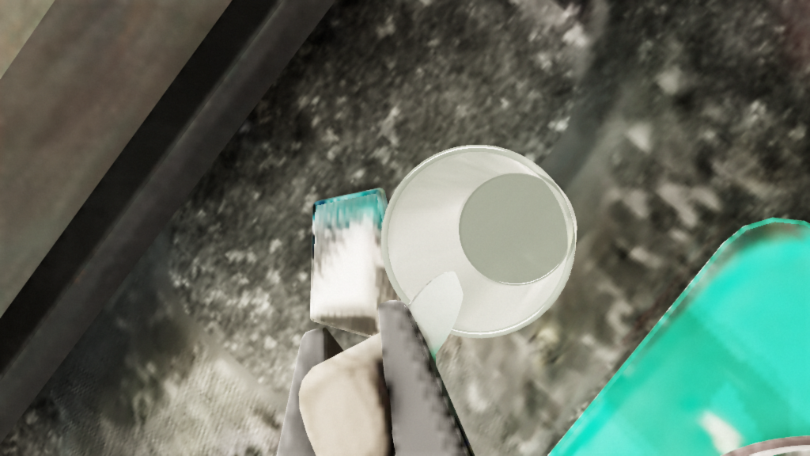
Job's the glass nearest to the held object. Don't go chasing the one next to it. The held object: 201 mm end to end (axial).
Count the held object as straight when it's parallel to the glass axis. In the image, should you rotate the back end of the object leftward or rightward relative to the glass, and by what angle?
Leftward, 6°
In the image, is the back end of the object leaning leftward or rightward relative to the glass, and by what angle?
Rightward, 6°
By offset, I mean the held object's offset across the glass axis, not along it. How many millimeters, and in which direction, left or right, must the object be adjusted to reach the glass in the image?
5.7 mm, right
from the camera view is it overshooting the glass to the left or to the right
to the left
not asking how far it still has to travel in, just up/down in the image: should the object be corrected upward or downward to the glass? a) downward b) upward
b
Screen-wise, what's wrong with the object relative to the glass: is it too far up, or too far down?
It's too far down on the screen.
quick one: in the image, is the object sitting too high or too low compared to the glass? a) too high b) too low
b
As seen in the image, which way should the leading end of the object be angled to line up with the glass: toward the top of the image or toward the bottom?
top
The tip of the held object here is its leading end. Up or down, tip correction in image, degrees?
Up 2°
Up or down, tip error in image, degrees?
Down 2°
